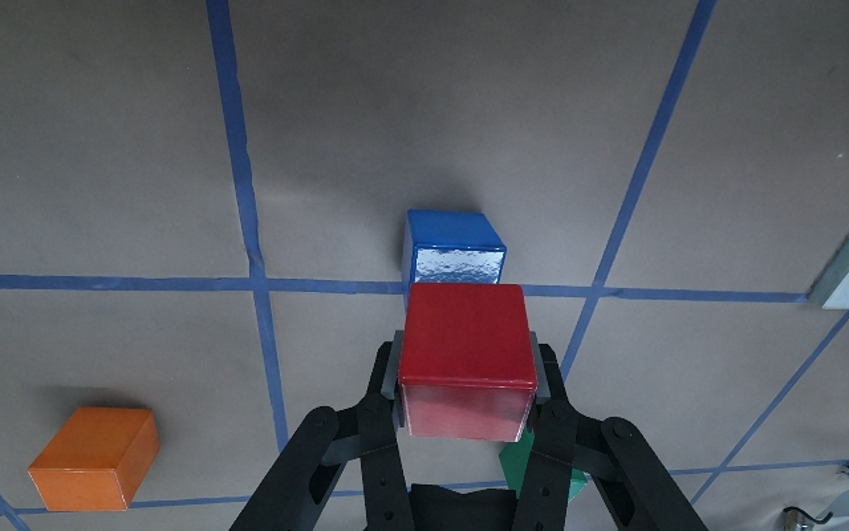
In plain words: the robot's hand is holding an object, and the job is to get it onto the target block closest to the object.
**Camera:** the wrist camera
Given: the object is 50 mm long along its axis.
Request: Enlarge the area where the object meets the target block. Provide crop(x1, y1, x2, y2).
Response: crop(310, 200, 620, 510)
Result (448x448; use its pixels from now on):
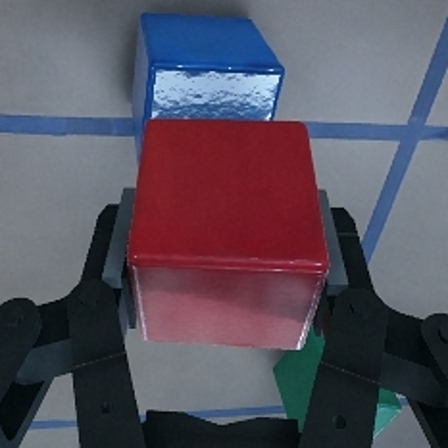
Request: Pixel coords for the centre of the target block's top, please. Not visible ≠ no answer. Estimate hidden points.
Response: x=210, y=125
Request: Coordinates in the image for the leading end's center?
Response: x=222, y=166
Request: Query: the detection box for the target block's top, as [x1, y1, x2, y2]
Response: [139, 63, 287, 178]
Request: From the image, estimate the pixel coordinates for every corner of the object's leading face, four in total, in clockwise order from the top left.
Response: x=146, y=114, x=306, y=117, x=287, y=211, x=154, y=206
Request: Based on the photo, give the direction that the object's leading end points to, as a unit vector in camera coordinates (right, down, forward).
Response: [0.07, -0.68, 0.73]
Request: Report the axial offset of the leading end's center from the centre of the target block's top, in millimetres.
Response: 22.3
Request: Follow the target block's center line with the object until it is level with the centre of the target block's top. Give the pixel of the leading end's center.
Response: x=210, y=129
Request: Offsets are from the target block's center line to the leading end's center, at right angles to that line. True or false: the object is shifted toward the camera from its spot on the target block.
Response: False
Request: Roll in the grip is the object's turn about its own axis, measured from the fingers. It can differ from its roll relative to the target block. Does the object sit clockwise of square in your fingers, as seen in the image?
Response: Yes
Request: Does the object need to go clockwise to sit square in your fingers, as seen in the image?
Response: No
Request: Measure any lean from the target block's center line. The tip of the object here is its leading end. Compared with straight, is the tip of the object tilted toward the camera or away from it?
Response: The tip is tilted 9.6° toward the camera.
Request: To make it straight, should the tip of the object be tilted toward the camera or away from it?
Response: The tip should be tilted 9.6° away from the camera.
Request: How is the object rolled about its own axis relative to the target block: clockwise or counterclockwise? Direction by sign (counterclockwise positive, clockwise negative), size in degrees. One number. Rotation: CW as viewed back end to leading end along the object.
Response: 8.8
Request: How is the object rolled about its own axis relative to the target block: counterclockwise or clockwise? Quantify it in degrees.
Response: 8.8° counterclockwise
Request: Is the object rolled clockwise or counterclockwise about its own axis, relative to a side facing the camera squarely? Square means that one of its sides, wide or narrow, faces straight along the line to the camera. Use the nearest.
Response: clockwise
